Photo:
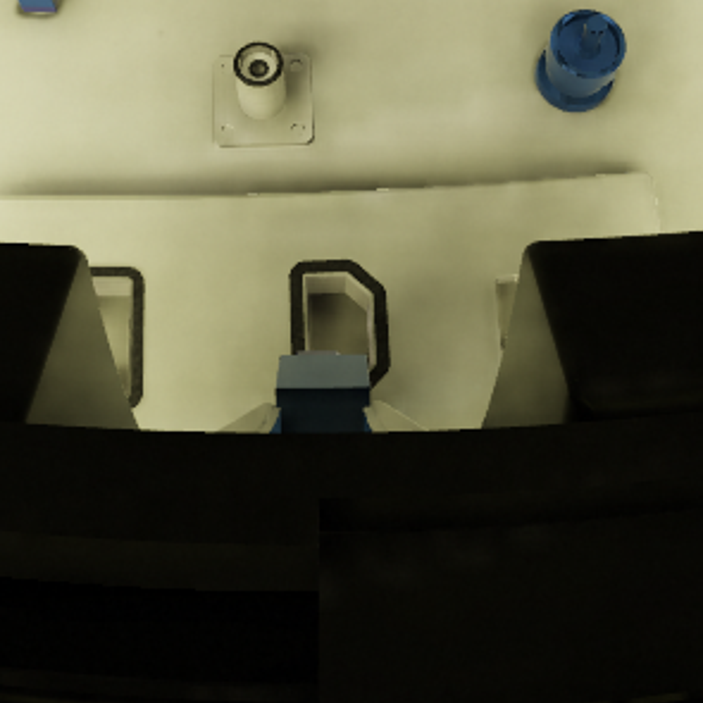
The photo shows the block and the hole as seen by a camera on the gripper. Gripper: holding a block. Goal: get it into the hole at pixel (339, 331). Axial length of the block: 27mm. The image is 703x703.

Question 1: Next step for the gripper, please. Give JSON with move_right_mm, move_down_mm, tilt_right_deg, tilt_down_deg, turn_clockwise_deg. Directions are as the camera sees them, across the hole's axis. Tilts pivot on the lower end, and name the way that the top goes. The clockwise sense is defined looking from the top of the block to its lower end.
{"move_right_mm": 2.5, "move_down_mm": -12.9, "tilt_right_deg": 0, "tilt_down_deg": -26, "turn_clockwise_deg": 0}
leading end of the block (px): [324, 402]
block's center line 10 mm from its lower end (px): [324, 422]
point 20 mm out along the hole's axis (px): [340, 302]
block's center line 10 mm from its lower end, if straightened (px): [324, 391]
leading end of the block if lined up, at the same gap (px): [339, 321]
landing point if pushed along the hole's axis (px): [324, 409]
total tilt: 26°
